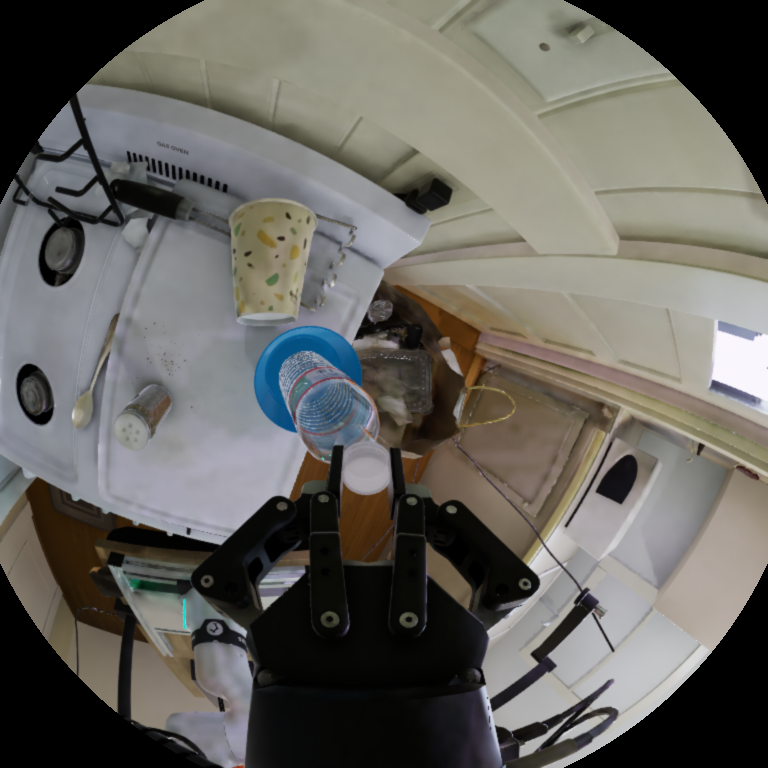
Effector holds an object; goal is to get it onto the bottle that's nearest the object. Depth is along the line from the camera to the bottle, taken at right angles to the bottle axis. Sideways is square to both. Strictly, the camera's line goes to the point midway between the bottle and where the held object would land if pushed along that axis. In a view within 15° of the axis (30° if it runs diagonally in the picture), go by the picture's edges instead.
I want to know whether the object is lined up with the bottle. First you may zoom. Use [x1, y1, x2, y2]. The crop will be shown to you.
[320, 410, 420, 510]
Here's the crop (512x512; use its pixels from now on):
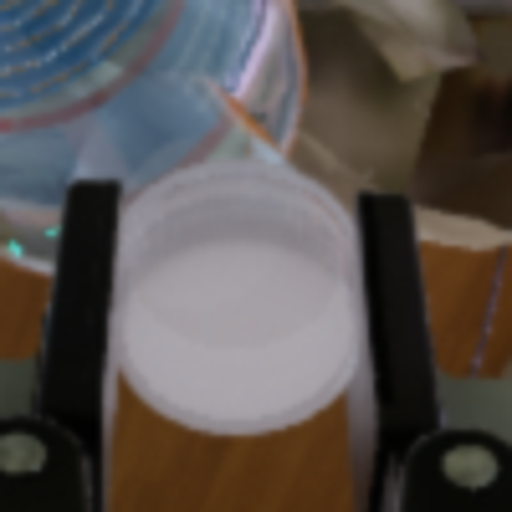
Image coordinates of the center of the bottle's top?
[207, 223]
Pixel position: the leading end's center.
[236, 266]
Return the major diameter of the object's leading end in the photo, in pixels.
250
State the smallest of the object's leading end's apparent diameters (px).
205
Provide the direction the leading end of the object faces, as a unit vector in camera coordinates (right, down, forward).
[-0.07, -0.32, 0.95]
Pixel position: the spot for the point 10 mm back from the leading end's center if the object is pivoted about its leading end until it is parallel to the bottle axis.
[269, 311]
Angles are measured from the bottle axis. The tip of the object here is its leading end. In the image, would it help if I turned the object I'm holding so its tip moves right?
No
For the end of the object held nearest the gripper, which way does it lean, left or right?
left
